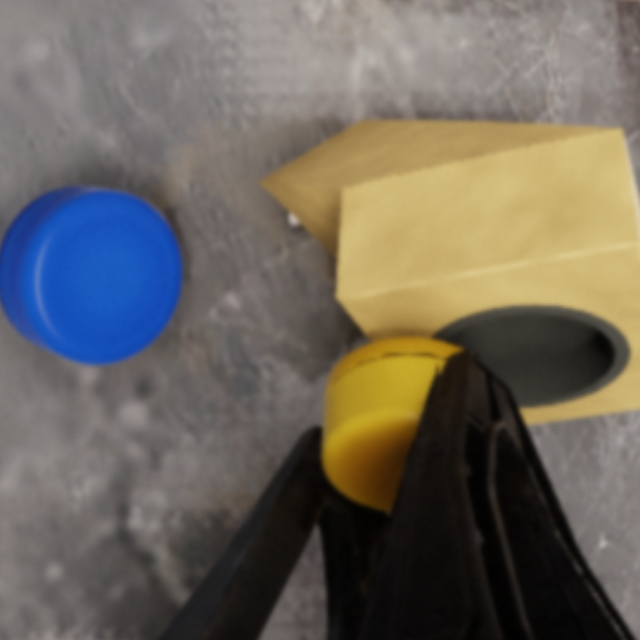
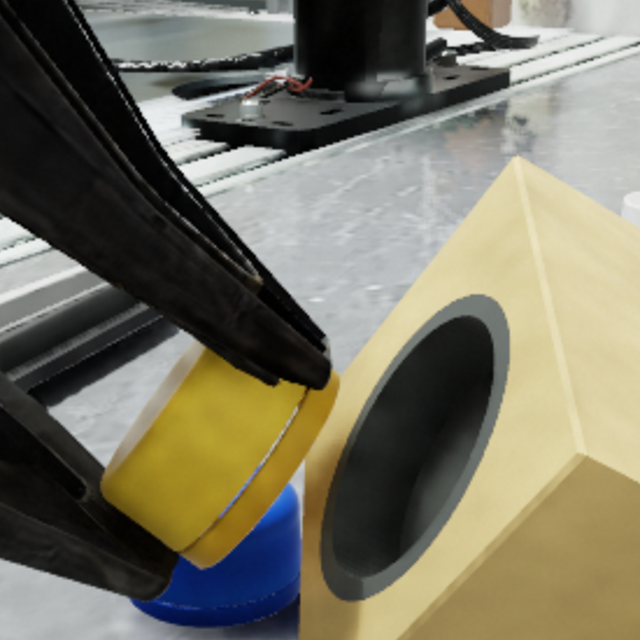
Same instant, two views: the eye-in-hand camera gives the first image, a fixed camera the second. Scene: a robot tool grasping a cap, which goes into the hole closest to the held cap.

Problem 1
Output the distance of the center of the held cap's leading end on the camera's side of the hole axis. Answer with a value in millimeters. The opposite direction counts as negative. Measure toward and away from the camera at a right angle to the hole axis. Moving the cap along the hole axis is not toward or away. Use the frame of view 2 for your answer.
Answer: -18
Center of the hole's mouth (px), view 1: (525, 361)
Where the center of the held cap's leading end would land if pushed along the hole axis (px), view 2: (322, 495)
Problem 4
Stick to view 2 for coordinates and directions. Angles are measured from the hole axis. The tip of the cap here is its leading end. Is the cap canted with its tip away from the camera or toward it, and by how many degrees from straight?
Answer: Tip toward the camera, 7.5°
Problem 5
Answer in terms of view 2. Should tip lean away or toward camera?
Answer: away
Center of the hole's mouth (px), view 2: (408, 444)
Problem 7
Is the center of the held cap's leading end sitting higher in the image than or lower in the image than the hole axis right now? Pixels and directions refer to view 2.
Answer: Lower
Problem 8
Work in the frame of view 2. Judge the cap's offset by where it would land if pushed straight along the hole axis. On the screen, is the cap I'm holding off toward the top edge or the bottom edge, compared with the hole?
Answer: bottom
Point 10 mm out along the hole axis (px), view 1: (528, 410)
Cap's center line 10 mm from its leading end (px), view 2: (206, 424)
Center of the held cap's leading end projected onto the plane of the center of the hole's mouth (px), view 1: (411, 355)
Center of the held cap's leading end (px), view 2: (269, 470)
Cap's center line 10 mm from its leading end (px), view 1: (409, 439)
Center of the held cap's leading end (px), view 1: (410, 394)
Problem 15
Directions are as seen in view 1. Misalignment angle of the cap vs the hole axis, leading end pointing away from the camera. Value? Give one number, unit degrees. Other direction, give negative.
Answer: 12.2
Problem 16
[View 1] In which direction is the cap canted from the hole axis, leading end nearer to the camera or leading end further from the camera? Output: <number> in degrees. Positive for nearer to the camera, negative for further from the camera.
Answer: -12.2
